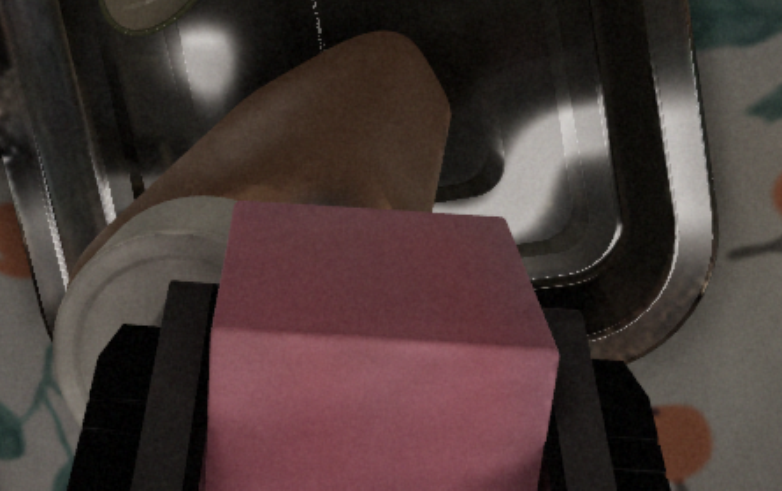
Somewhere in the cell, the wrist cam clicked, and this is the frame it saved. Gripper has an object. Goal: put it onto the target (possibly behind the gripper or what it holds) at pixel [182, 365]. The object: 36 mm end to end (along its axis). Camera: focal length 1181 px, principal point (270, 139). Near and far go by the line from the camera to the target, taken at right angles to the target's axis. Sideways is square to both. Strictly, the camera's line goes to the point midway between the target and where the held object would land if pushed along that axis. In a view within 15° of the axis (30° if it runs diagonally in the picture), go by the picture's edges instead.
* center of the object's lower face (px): (361, 321)
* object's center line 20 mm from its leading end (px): (367, 399)
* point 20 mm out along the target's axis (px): (142, 429)
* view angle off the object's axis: 27°
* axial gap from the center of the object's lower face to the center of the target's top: 6.5 mm
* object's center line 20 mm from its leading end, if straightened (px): (342, 384)
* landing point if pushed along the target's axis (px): (366, 303)
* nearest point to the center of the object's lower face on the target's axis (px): (170, 385)
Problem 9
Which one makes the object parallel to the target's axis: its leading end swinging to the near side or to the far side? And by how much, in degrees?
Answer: 1° to the far side
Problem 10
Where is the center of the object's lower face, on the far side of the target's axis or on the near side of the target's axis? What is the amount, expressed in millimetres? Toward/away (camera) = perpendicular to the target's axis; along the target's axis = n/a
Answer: 21.2 mm to the near side
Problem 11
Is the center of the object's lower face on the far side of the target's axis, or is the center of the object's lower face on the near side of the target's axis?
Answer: near side
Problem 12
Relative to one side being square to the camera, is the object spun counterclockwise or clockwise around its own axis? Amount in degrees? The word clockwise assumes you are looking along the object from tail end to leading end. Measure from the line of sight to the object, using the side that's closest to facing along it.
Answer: 8° clockwise
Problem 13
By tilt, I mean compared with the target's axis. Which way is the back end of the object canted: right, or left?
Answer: It's canted right.
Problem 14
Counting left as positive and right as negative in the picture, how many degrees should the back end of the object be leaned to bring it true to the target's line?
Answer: 10°
